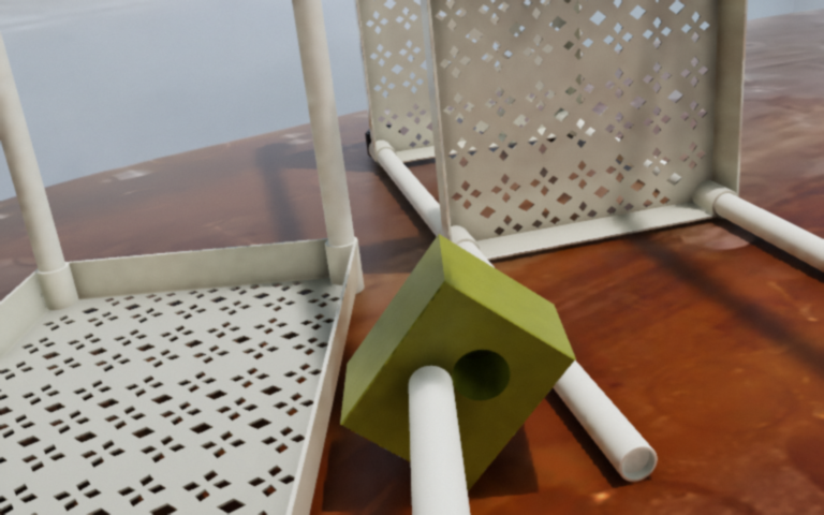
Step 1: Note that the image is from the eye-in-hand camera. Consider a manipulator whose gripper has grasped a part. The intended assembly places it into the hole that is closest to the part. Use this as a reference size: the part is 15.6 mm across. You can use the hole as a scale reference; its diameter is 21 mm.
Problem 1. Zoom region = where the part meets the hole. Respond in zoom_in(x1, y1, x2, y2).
zoom_in(320, 265, 570, 515)
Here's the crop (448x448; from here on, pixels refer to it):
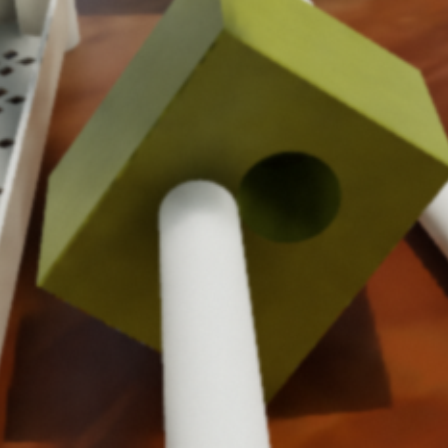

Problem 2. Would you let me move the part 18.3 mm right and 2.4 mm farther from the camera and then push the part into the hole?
Not yet. Tilt the part's rear end 2° farther from the camera, pivoting on its leading end. Then make that move, and slide it straight in.

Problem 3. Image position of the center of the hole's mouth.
(289, 197)

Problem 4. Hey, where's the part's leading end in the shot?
(198, 215)

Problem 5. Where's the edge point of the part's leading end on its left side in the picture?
(159, 220)

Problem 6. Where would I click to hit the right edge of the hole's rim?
(341, 191)

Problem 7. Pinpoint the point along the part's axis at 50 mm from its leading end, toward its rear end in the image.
(210, 357)

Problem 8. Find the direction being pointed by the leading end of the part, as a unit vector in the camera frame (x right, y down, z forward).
[-0.02, -0.33, 0.94]

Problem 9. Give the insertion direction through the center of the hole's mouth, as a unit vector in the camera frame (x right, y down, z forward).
[-0.01, -0.37, 0.93]

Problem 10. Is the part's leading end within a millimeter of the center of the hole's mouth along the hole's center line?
No

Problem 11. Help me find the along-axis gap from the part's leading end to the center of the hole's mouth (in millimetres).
6.7 mm

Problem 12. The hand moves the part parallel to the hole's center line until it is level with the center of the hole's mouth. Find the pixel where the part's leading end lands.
(197, 198)
